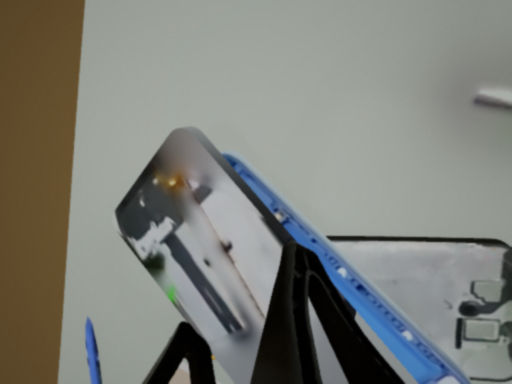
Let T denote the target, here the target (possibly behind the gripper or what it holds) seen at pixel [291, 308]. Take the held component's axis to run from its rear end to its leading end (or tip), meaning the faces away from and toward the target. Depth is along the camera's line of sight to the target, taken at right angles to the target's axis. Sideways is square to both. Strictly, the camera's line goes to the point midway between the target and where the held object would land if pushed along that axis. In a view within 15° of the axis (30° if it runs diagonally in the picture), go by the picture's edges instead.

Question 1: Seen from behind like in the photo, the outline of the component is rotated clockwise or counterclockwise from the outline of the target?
clockwise
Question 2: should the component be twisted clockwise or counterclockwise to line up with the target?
counterclockwise
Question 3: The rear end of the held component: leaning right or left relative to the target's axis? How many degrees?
Left, 2 degrees
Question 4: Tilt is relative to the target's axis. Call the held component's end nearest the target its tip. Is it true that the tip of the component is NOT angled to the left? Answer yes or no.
yes
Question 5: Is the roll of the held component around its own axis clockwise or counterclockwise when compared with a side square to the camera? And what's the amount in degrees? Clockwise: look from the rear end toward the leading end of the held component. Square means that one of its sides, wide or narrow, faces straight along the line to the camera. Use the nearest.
Clockwise, 13 degrees
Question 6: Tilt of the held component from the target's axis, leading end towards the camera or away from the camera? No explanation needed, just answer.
Towards
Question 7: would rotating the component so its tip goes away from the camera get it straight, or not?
yes
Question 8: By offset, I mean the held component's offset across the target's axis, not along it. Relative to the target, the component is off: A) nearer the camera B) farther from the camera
A
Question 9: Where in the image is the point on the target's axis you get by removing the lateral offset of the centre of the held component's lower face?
[276, 340]
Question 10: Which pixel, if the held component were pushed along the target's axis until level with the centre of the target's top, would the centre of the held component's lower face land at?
[268, 270]
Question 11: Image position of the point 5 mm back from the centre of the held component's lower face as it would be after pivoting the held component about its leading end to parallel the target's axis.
[245, 301]
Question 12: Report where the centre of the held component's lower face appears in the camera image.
[249, 296]
